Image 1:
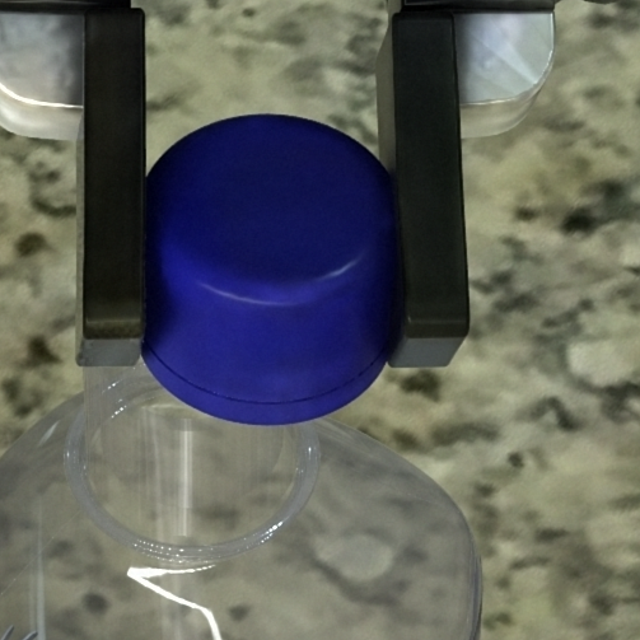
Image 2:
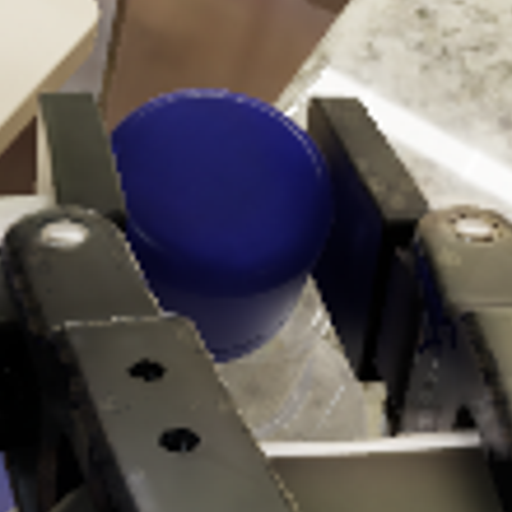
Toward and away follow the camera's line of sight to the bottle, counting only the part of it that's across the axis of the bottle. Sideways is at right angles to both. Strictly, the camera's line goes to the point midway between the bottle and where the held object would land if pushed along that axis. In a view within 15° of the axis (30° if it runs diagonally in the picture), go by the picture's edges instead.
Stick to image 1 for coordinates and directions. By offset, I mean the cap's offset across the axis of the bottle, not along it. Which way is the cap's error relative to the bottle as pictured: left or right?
Right

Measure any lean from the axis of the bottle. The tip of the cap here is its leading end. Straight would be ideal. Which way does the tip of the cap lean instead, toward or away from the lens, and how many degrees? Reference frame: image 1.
Toward the lens, 2°

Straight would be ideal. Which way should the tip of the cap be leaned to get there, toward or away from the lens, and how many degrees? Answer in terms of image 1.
Away from the lens, 2°

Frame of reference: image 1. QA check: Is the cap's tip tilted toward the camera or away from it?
The tip is tilted 2° toward the camera.
